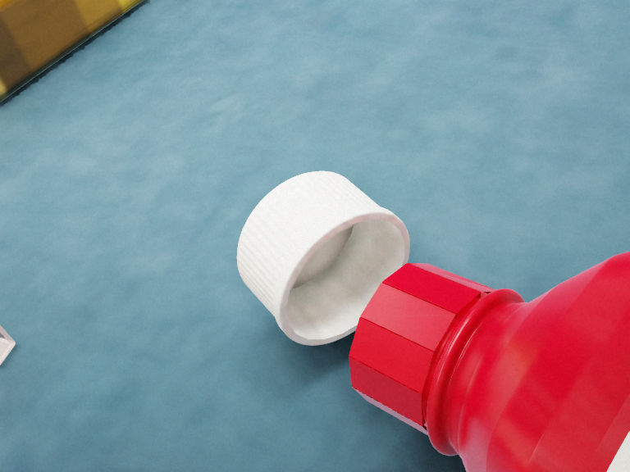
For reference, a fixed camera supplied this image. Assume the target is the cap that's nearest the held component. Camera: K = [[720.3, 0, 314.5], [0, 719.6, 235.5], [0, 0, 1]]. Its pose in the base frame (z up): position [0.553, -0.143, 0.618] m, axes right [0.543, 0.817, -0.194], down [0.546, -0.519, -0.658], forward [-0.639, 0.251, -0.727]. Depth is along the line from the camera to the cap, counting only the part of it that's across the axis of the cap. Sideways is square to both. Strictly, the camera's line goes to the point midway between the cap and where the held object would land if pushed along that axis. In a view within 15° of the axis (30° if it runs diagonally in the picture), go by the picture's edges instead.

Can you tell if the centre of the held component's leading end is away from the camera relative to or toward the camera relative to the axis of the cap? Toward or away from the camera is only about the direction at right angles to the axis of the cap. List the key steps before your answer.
Leading end at x=397, y=332, cap at x=348, y=281
Gap along the axis ≈ 18.1 mm
Pushed straight in, it lands at x=349, y=285
Its miss has a component of 3.7 px away from the camera
Scale that way ≈ 2.39 px/mm
Offset = 3.7 / 2.39 = 1.5 mm
=> Away
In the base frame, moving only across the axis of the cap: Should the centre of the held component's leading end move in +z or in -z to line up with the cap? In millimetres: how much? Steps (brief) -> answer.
Move down in the image ≈ -0.4 mm, along [0.02, -0.94, -0.33]
Move away from the camera ≈ -1.5 mm, along [-0.01, 0.33, -0.95]
z: -0.4 × -0.33 + -1.5 × -0.95 = 1.6 mm
=> +z, 1.6 mm
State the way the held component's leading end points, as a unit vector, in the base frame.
[-0.95, -0.28, -0.12]
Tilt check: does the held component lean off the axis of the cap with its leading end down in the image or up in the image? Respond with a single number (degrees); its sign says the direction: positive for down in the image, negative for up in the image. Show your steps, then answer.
Leading end at x=397, y=332
30 mm back along its center line: x=518, y=388
If it were straight, that would be at x=494, y=425
The difference has a component of 43.4 px up in the image
At about 5.06 px/mm, that's 43.4 / 5.06 = 8.6 mm
Its tail end leans asin(8.6 / 30) = 17° that way, so its leading end points down in the image
=> 17
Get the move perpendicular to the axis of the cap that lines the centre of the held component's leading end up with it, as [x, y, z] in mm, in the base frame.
[0.0, -0.1, 1.6]
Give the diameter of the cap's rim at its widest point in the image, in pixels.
147 px
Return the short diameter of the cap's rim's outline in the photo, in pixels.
84 px
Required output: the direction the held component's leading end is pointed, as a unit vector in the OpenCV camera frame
[-0.72, -0.29, 0.63]
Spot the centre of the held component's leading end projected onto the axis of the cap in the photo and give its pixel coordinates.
x=396, y=328
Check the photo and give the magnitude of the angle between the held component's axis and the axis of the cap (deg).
17 deg
